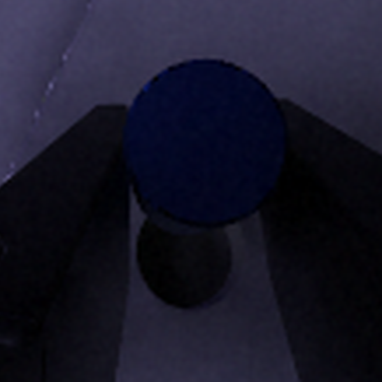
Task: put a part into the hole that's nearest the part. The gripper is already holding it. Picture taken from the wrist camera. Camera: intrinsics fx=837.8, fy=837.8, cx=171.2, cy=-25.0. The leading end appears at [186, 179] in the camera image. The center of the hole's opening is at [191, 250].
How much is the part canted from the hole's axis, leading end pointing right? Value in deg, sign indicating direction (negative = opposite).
3

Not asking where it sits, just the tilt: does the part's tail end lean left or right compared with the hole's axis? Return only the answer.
Left

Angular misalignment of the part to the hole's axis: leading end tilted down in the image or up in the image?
Up

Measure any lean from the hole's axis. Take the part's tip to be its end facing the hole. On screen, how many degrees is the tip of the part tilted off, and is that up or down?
3°, up

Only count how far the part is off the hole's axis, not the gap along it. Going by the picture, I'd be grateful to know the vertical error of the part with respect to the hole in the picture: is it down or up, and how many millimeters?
Up, 9.9 mm

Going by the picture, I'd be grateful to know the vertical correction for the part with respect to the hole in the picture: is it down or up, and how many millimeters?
Down, 9.9 mm
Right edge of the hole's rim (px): [245, 250]
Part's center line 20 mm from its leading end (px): [192, 167]
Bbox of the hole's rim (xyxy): [137, 195, 245, 308]
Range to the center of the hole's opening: 13.7 cm
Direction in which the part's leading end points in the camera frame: [-0.02, 0.31, 0.95]

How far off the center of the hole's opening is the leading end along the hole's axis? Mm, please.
Hard to tell when looking along the axis: roughly 0 to 12 mm. A side view would help.
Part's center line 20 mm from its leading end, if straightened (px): [201, 160]
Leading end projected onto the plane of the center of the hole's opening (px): [182, 184]
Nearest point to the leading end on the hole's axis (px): [195, 248]
